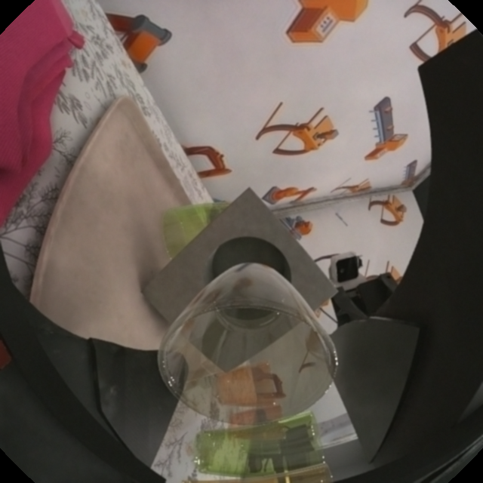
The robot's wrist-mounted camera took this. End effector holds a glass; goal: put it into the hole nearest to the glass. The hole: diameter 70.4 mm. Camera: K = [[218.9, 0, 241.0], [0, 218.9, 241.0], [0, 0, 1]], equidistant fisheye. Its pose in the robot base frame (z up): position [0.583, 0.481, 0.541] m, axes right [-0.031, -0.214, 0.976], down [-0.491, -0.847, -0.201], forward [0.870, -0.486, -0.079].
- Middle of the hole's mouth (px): (247, 280)
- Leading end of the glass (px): (251, 298)
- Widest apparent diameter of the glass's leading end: 75 px
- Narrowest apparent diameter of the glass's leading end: 67 px
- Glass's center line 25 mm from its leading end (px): (250, 316)
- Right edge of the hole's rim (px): (291, 282)
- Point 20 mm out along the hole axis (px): (246, 289)
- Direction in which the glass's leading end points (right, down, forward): [0.06, -0.20, 0.98]
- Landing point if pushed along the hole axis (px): (251, 289)
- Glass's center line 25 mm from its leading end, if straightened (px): (250, 314)
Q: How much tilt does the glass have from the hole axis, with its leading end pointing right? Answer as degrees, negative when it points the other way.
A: 0
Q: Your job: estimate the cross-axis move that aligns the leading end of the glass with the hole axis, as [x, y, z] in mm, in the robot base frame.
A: [2.8, 7.0, -1.9]
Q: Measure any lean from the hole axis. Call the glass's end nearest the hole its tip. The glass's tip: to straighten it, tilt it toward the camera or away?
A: Away, by 3°.
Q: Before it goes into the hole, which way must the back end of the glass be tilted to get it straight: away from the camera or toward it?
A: The back end must be tilted 3° toward the camera.
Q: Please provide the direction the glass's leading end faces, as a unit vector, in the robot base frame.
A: [0.95, -0.32, 0.02]
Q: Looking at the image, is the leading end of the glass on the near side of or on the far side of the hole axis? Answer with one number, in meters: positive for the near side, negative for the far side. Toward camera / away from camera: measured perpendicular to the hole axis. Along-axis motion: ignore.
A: -0.0068
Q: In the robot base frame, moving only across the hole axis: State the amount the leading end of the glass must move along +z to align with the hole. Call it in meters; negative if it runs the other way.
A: -0.0019
